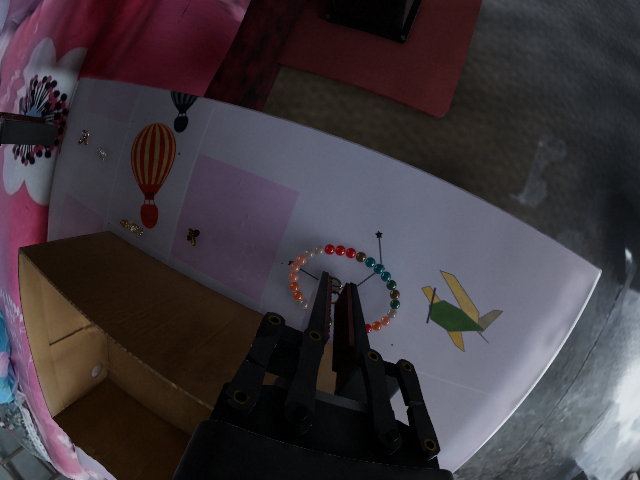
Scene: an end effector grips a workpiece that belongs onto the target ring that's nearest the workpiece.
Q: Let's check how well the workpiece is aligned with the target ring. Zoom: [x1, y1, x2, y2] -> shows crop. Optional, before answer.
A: [290, 240, 390, 340]
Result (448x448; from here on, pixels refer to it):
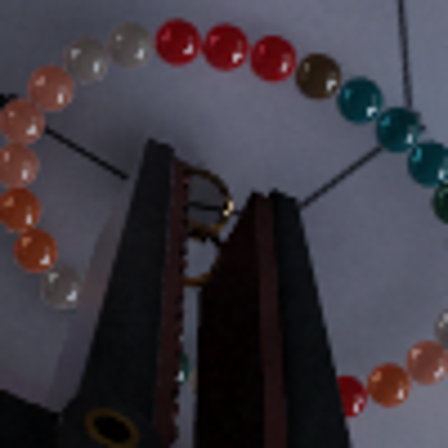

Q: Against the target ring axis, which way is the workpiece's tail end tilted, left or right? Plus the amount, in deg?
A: Unclear from this view: probably between 13° left and 30° right. A closer look or another angle would help.

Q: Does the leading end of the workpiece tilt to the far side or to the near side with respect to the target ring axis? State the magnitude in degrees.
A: Hard to tell from this view: probably between 47° to the near side and 5° to the near side. I'd look again from closer, or from another side.

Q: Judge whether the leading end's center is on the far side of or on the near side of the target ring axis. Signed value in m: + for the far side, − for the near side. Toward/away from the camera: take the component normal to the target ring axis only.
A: 0.0033

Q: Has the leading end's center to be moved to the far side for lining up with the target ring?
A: No
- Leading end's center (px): [183, 250]
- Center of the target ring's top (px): [194, 208]
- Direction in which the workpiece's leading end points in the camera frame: [0.09, -0.39, 0.92]
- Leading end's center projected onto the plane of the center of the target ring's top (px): [192, 227]
